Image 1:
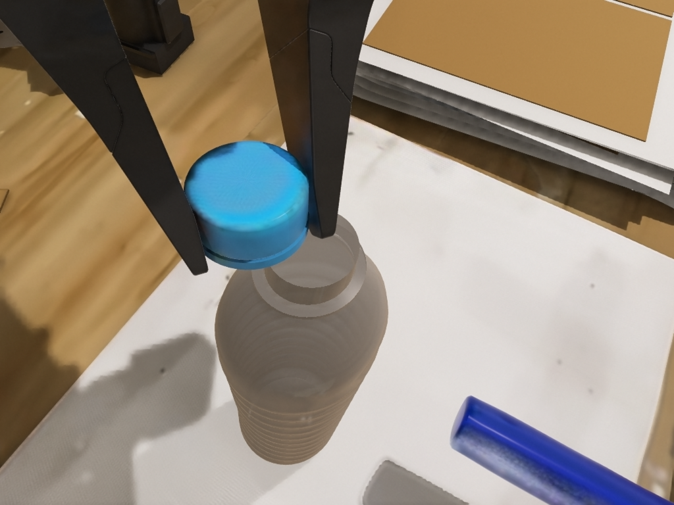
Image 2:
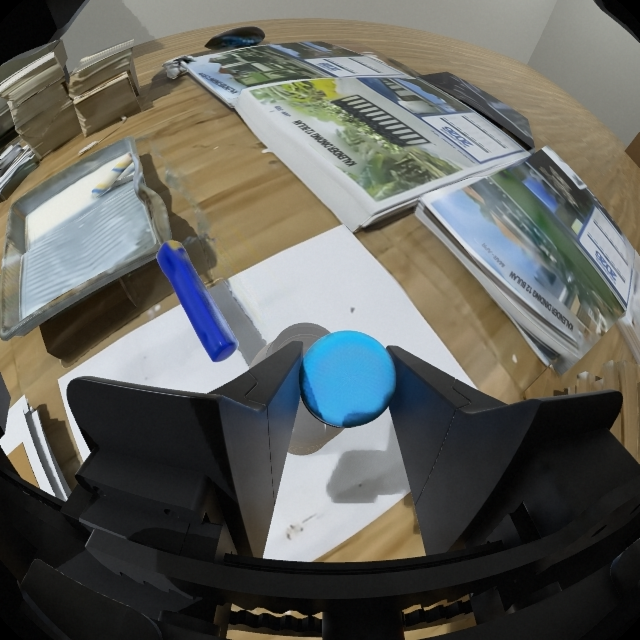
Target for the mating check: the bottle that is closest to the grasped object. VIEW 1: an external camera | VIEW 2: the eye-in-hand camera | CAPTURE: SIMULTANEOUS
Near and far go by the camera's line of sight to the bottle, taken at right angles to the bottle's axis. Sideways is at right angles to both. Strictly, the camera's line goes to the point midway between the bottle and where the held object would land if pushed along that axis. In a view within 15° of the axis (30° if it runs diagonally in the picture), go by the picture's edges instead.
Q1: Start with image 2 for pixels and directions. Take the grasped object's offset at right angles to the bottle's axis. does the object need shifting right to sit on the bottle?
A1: no

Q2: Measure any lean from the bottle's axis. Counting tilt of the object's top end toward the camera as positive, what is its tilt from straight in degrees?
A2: 6°

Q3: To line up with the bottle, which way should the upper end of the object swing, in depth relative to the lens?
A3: Away from the lens

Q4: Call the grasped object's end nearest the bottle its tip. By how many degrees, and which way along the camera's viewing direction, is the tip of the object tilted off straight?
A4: 6° away from the camera

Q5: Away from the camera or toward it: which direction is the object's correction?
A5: Away from the camera.

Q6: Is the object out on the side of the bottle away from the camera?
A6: No
